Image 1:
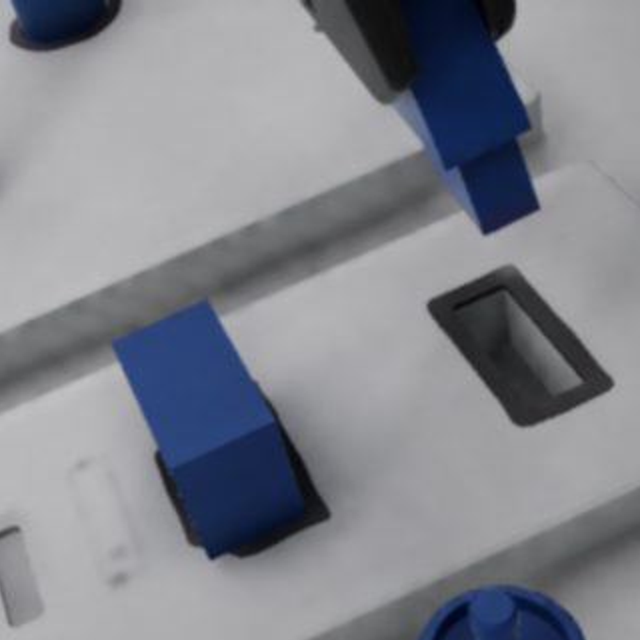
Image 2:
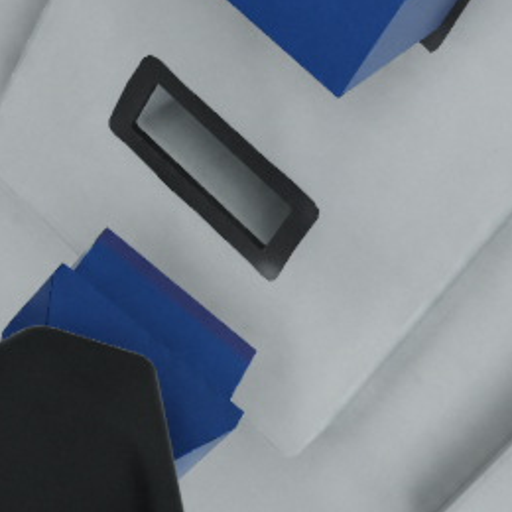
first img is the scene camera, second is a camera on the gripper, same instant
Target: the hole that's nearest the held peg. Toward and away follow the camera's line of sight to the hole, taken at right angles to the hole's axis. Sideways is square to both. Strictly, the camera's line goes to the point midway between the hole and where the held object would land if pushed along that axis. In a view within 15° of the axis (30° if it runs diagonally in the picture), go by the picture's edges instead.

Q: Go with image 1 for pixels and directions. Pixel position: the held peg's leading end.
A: (484, 190)
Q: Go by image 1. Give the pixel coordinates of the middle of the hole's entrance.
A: (516, 342)
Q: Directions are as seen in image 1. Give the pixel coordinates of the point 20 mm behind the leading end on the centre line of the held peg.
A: (424, 32)
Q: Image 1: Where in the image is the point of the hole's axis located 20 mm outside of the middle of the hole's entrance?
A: (502, 213)
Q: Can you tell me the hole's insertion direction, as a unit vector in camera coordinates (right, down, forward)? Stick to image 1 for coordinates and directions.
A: [0.24, 0.65, 0.72]
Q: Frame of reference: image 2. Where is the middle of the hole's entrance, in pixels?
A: (209, 166)
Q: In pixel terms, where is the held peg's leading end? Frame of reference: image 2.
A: (163, 307)
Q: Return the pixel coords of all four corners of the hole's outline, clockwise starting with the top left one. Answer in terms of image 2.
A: (156, 80), (293, 208), (262, 252), (129, 126)
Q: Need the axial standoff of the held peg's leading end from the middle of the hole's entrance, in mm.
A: 16.6 mm
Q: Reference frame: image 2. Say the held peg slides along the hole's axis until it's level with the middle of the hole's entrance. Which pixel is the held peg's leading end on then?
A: (260, 233)
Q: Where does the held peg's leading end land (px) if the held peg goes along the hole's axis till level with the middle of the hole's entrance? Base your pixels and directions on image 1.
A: (496, 294)
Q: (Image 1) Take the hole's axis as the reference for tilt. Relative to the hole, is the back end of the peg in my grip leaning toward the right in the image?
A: No
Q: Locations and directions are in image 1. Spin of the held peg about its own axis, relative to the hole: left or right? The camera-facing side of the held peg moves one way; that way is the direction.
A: Left
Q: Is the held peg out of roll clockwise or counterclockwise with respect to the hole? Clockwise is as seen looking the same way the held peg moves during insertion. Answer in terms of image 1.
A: Clockwise
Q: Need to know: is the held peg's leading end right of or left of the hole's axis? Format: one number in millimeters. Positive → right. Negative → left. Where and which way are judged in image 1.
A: -1.7
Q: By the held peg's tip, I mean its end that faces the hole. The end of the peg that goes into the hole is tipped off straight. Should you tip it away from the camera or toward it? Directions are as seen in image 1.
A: away
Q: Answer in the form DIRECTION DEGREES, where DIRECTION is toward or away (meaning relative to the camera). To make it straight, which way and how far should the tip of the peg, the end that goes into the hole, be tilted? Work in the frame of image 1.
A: away 9.8
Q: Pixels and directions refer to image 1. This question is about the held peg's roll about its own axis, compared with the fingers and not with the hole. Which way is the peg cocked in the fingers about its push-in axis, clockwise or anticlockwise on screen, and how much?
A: clockwise, 4.6°
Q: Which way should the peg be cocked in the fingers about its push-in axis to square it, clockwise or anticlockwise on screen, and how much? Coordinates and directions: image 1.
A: anticlockwise, 4.6°
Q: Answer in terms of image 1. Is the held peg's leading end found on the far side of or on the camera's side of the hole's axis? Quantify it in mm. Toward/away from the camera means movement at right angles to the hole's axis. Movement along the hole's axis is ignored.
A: Far side, 8.4 mm
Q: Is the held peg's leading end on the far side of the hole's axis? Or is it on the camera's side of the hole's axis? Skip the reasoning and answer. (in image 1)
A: Far side
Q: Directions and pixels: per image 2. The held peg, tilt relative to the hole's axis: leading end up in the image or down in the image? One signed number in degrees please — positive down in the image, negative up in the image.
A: -11.6
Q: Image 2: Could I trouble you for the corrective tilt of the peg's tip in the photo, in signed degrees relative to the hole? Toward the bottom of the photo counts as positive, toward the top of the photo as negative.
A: +11.6°
